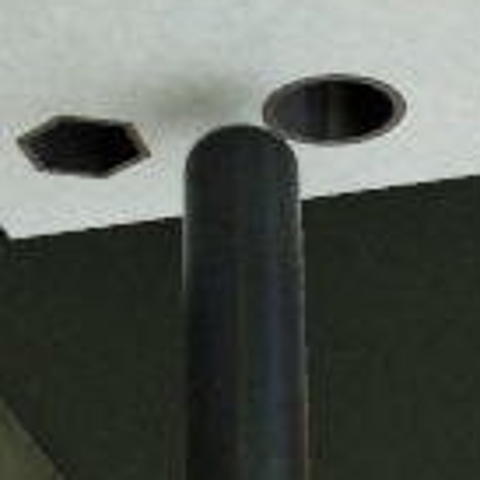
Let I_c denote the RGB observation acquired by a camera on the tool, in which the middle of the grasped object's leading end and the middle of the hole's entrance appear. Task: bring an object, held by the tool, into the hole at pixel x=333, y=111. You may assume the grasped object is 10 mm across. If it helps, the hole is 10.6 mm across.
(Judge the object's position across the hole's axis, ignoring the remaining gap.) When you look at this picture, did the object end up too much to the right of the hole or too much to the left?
left
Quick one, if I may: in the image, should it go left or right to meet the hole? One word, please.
right
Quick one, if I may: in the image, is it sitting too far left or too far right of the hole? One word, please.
left
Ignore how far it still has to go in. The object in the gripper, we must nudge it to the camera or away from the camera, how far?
Away from the camera, 3.0 mm.
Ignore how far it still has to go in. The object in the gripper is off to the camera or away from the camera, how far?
To the camera, 3.0 mm.
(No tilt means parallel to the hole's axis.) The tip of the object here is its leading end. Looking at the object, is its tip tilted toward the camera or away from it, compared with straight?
away
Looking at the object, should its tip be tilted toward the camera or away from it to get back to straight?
toward
